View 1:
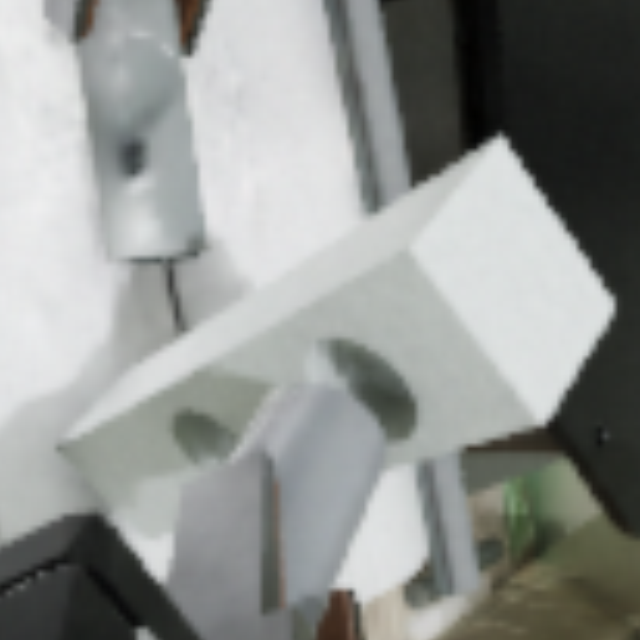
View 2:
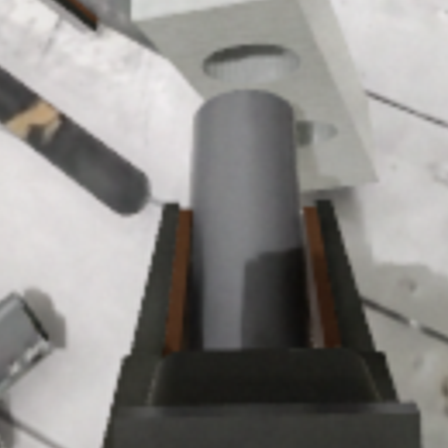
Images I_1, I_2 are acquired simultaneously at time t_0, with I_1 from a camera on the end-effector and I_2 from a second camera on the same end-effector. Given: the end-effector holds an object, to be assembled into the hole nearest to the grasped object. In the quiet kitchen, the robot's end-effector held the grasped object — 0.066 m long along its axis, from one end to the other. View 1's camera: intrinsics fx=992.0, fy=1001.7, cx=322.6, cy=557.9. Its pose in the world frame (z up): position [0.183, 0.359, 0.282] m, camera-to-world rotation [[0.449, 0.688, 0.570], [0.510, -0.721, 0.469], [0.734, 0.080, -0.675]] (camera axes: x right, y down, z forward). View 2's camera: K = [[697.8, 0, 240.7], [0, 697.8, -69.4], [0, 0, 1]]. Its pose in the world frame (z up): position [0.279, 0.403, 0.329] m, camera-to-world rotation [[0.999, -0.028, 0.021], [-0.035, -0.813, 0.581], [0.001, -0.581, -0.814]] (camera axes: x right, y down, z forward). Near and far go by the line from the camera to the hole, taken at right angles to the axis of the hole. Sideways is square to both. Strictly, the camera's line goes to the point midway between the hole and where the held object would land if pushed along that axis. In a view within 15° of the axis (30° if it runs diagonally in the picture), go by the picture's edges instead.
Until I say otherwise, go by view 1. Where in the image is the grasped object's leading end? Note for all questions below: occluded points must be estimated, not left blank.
[323, 436]
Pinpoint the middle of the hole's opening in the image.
[360, 392]
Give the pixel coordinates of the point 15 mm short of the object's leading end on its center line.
[300, 485]
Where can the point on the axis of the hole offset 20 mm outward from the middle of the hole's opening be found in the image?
[313, 454]
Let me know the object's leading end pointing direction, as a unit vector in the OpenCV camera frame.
[0.30, -0.71, 0.64]
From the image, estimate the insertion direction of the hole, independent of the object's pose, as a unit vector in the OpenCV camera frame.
[0.51, -0.72, 0.47]
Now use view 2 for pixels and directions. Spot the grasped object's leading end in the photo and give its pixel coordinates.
[244, 119]
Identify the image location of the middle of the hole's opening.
[251, 64]
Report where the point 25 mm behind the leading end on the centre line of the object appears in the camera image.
[246, 204]
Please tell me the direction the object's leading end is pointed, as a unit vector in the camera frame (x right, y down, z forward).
[-0.02, -0.63, 0.78]
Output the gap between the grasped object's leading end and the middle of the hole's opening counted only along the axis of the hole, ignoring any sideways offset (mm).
17.6
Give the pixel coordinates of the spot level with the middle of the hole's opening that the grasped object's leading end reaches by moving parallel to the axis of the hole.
[241, 60]
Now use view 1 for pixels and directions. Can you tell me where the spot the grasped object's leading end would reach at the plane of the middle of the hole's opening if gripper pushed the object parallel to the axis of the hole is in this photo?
[365, 381]
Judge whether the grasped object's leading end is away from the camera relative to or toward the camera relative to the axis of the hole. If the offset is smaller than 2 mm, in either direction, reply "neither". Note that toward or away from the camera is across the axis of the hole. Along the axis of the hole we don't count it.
toward
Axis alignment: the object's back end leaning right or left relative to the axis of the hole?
right
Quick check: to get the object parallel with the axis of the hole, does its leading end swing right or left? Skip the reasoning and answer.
right
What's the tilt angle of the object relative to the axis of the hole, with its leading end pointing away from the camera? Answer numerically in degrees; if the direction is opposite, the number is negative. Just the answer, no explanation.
13
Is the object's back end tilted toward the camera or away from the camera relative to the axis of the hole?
toward
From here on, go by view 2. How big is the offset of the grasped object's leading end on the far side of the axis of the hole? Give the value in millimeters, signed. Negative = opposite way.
-3.2
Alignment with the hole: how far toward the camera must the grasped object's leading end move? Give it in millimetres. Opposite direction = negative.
-3.2
